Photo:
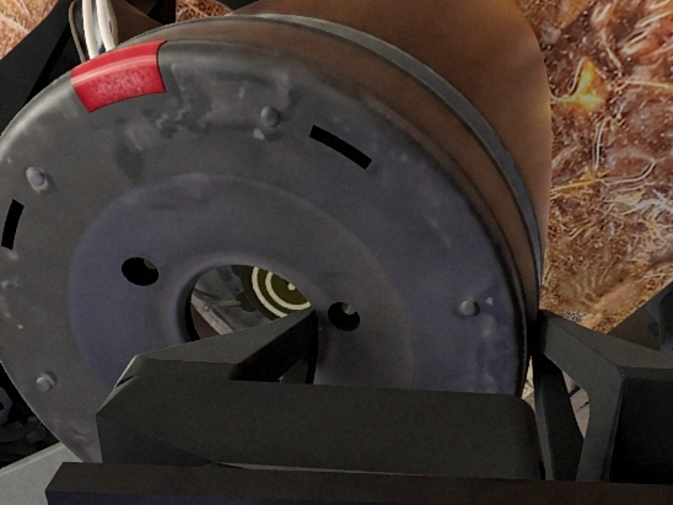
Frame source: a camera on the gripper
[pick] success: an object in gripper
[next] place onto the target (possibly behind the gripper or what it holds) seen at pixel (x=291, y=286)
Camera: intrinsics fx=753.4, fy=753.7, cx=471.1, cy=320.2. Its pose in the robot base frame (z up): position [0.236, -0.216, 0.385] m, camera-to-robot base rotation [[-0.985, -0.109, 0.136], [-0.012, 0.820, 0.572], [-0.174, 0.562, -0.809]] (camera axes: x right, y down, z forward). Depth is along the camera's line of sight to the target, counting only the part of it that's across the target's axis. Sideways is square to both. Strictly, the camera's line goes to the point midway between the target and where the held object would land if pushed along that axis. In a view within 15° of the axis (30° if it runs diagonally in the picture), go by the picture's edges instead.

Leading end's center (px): (279, 293)
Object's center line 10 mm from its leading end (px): (267, 309)
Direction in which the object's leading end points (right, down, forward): [0.12, -0.49, 0.86]
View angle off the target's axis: 40 deg
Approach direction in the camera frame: [0.17, -0.56, 0.81]
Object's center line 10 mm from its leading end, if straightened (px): (265, 312)
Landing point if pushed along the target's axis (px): (291, 276)

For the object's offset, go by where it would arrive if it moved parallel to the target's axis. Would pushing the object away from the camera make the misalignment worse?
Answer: No

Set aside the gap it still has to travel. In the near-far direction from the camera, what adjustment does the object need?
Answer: Move it farther from the camera.

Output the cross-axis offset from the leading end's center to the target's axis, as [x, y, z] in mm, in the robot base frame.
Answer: [0.3, 3.5, 0.0]

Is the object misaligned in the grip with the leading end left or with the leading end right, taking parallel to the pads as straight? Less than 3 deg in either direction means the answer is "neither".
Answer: Right

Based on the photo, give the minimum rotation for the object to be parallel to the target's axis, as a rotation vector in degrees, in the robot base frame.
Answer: [-5, 3, 0]

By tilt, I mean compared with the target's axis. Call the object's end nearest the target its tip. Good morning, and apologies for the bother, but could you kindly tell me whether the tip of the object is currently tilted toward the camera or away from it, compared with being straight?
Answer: Away

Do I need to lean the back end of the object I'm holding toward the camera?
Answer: No.

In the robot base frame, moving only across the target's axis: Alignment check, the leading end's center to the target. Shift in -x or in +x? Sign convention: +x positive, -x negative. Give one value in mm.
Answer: 0
